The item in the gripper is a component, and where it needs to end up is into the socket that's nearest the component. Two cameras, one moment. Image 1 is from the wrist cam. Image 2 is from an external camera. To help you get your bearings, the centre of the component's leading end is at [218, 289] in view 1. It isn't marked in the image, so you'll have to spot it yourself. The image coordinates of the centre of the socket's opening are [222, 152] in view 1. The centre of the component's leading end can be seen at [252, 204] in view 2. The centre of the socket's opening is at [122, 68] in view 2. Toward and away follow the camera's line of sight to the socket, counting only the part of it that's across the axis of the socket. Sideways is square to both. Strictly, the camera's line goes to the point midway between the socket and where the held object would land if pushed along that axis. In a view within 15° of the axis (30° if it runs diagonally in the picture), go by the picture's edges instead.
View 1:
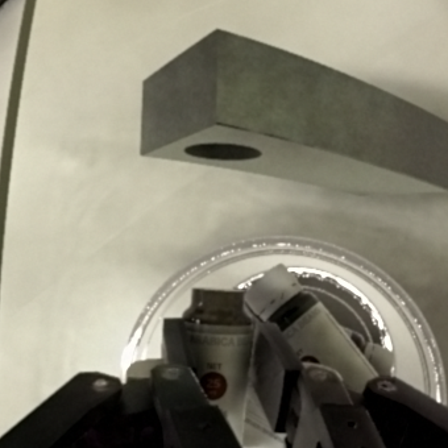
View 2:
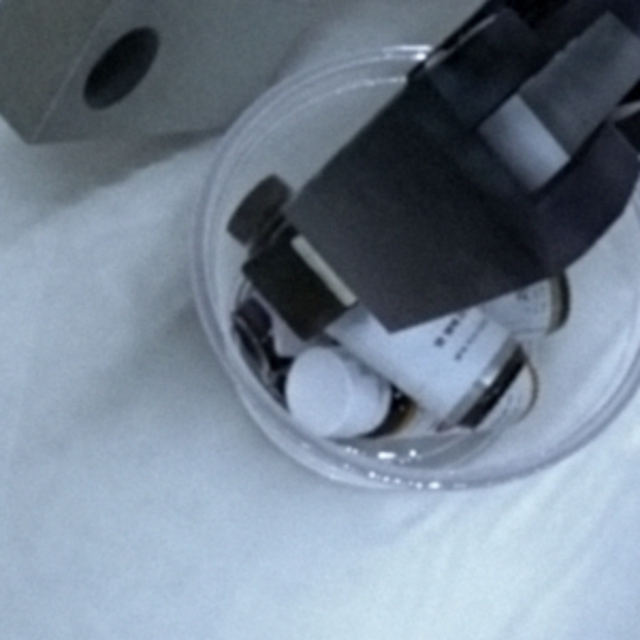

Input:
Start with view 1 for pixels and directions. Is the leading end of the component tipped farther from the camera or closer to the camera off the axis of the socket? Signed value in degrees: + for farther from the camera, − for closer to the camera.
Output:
0
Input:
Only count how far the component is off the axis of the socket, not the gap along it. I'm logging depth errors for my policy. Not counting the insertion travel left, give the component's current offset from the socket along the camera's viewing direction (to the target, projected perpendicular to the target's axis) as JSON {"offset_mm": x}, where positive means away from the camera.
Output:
{"offset_mm": 7.1}
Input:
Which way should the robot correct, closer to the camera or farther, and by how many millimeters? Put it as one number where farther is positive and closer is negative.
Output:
-7.1 mm
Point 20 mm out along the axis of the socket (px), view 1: [221, 212]
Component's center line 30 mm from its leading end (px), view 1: [213, 376]
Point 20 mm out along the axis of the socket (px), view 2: [179, 120]
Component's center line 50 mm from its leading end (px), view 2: [426, 340]
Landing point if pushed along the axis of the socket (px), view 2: [119, 88]
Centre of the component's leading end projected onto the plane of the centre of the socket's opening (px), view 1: [223, 157]
